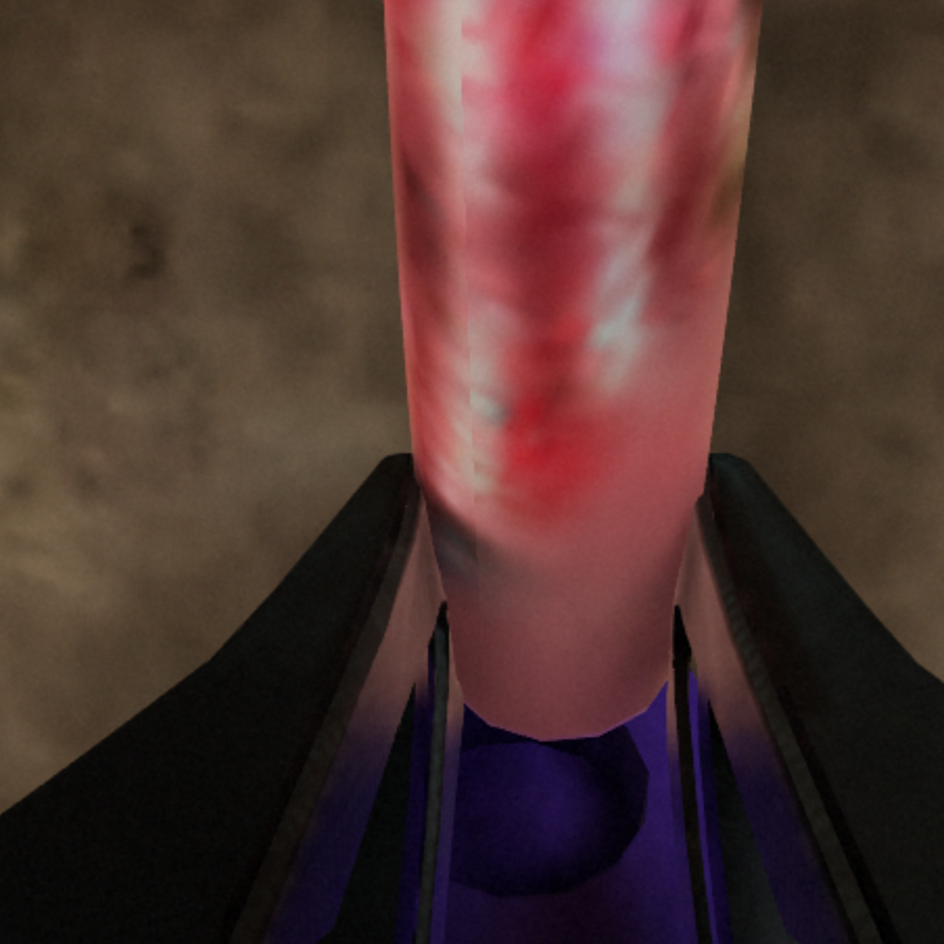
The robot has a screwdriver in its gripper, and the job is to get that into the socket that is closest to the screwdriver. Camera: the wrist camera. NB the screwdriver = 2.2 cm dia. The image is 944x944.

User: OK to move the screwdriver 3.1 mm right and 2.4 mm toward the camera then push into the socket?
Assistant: Not yet. That move goes the wrong way. Move the screwdriver 3.1 mm left and 2.4 mm toward the camera. Then push it straight in.

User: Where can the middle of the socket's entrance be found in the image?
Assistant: [517, 783]

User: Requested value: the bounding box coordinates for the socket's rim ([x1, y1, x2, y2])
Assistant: [385, 682, 648, 895]

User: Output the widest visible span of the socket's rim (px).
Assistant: 264 px

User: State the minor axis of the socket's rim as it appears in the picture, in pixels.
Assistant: 213 px

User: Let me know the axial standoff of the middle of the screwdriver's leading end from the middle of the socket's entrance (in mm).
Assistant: 20.6 mm

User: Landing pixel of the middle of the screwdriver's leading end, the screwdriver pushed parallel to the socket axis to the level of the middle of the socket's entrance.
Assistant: [549, 765]

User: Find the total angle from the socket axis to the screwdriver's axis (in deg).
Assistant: 1.2°
